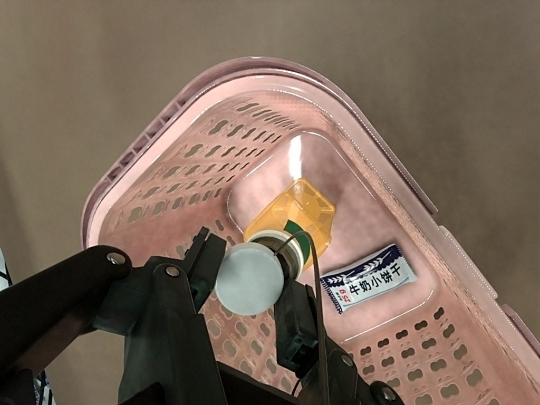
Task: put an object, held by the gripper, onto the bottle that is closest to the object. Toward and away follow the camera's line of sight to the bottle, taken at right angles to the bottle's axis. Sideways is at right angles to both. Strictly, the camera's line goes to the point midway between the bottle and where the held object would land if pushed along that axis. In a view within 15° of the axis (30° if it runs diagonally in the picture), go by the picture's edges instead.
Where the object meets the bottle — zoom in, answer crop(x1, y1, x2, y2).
crop(160, 220, 300, 360)
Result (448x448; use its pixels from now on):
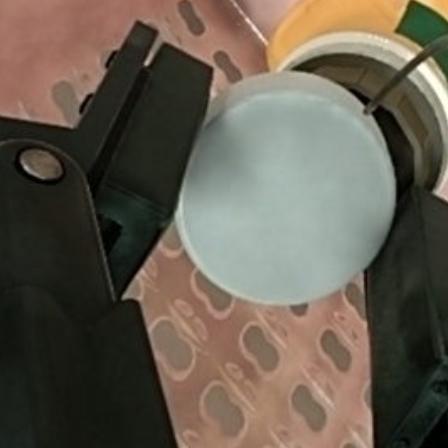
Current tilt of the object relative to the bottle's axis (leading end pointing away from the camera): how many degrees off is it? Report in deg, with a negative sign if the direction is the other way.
+18.4
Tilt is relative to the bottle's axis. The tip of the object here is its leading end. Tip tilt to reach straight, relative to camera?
18.4° toward the camera.
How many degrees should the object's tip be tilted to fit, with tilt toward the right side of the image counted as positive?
14.4°
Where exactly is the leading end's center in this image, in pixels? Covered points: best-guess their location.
(283, 175)
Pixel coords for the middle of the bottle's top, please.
(338, 161)
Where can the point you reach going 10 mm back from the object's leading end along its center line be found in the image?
(286, 195)
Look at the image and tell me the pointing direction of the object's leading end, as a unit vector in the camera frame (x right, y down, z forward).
[-0.13, -0.09, 0.99]
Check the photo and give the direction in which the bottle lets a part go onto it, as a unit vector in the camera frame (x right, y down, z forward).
[0.25, -0.23, 0.94]
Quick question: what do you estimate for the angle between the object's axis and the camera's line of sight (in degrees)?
19.7
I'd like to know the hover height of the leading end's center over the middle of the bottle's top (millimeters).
9.7
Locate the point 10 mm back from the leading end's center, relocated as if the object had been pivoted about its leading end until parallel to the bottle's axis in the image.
(264, 202)
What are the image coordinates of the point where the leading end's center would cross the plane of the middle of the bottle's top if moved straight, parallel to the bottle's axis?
(299, 152)
